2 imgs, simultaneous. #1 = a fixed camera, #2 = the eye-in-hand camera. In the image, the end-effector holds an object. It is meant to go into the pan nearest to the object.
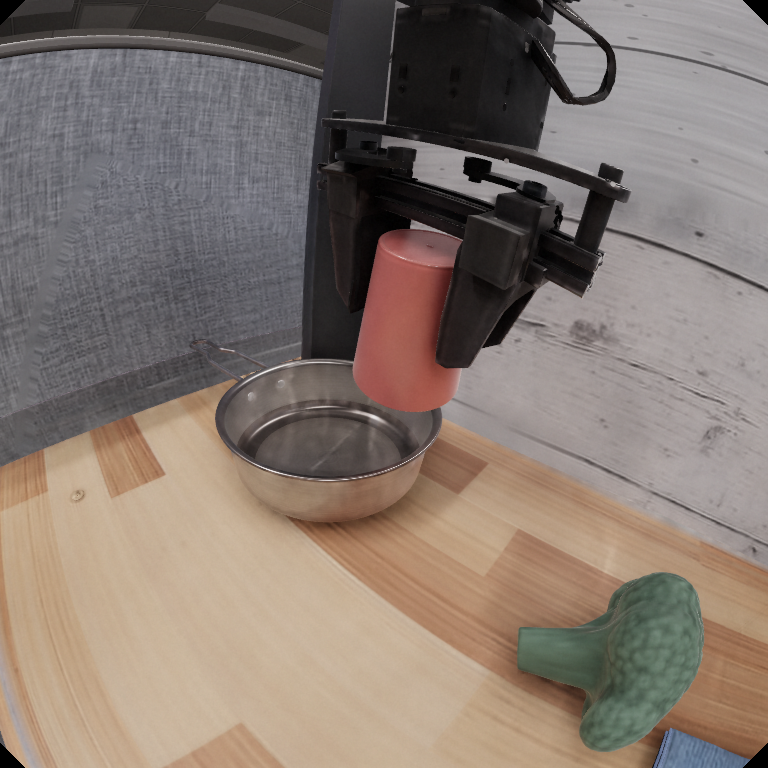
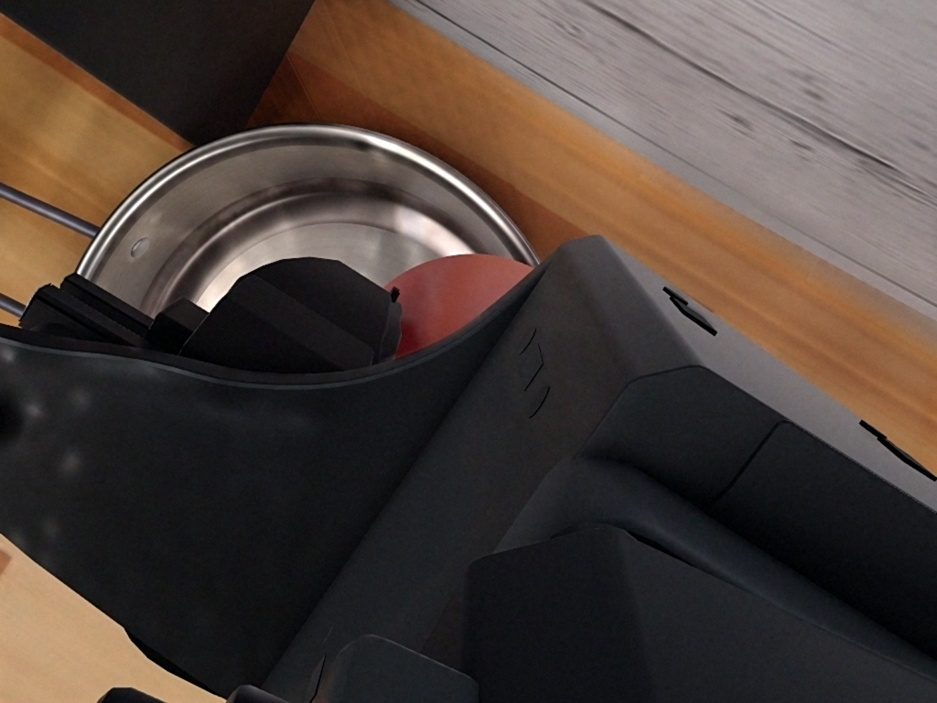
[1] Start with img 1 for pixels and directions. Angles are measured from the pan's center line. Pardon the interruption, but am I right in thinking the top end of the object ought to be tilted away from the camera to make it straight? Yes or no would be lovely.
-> Yes
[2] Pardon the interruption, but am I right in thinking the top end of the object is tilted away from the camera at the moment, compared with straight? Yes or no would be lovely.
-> No
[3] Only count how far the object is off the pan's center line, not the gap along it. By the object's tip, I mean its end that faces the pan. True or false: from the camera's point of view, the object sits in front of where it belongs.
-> True
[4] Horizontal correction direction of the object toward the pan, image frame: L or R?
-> L
